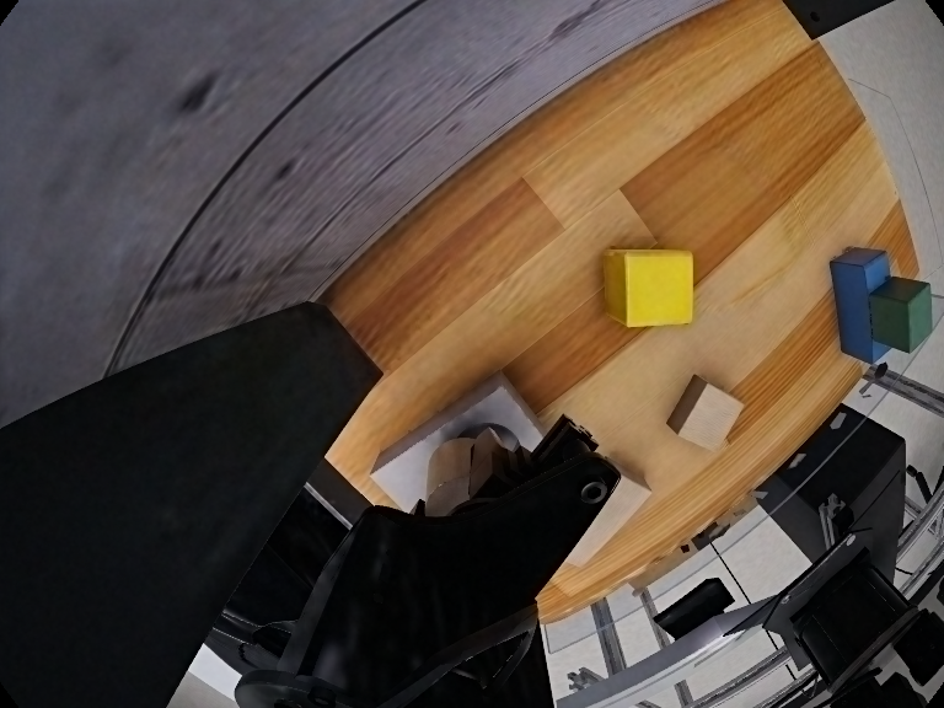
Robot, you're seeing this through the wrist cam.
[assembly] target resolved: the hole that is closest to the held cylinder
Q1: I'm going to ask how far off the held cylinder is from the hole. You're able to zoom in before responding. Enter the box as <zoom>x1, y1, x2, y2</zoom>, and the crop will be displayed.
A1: <zoom>380, 360, 580, 560</zoom>
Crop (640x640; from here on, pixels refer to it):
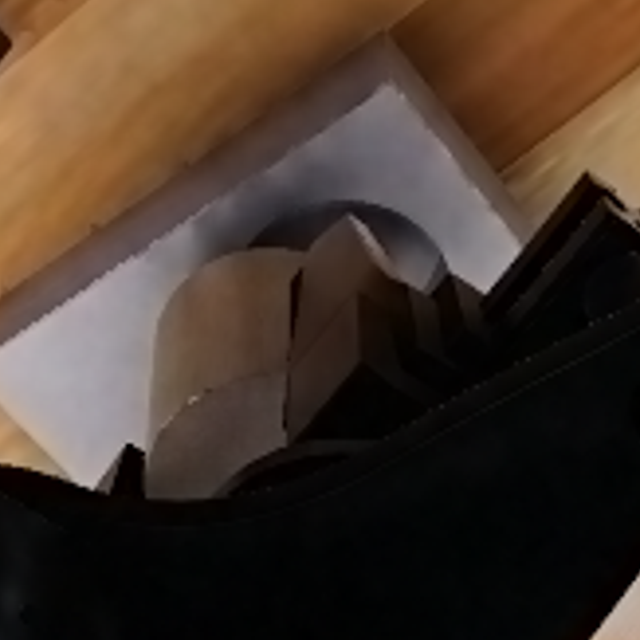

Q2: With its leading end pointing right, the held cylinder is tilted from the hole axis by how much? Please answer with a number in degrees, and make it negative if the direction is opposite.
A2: -4.6

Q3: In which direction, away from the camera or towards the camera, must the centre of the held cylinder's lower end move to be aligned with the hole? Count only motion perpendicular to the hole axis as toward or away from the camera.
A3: towards

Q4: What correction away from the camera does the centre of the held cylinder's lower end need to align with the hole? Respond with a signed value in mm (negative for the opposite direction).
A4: -1.6
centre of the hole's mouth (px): x=342, y=300
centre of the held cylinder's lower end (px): x=267, y=348
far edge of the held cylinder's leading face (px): x=266, y=440
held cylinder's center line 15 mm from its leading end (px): x=272, y=410
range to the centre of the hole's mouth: 17.3 cm
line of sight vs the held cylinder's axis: 30.3°
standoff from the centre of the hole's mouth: 10.4 mm
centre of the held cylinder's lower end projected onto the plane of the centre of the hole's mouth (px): x=271, y=308
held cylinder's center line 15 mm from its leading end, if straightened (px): x=262, y=413
